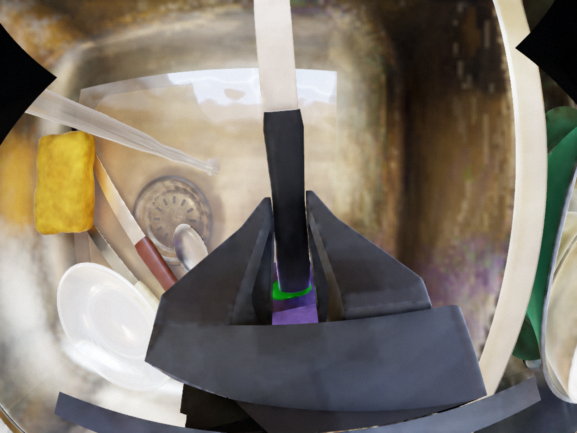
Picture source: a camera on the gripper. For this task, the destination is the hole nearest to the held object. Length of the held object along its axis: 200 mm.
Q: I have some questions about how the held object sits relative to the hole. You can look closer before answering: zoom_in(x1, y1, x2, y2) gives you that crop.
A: zoom_in(200, 160, 370, 330)
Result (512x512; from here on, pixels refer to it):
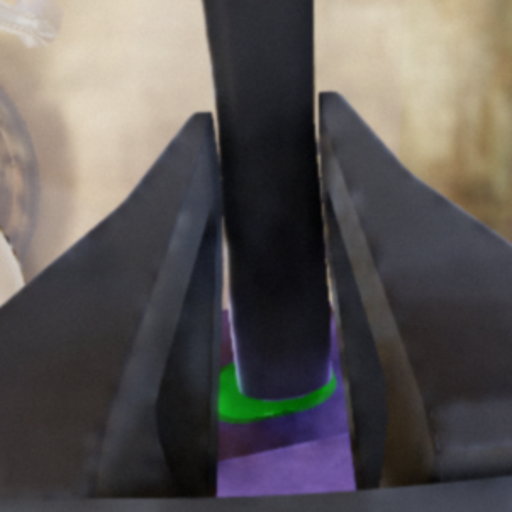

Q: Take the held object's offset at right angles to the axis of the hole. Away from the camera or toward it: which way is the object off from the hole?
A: toward

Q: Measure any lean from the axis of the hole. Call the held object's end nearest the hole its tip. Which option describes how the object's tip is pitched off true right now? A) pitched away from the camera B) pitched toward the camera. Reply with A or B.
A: A

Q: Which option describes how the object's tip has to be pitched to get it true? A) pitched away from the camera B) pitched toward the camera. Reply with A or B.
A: B

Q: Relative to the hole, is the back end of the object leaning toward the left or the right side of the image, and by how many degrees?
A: Toward the right side, 5 degrees

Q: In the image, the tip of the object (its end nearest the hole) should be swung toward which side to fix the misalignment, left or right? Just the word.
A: right

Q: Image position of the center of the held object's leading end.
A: (284, 388)

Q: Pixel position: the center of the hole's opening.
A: (269, 384)

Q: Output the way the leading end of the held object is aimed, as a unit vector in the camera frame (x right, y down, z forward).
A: [0.06, 0.86, 0.51]

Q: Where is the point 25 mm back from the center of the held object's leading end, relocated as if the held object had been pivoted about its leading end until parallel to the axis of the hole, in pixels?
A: (264, 282)

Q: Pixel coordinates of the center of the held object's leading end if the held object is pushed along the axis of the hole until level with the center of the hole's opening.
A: (286, 395)
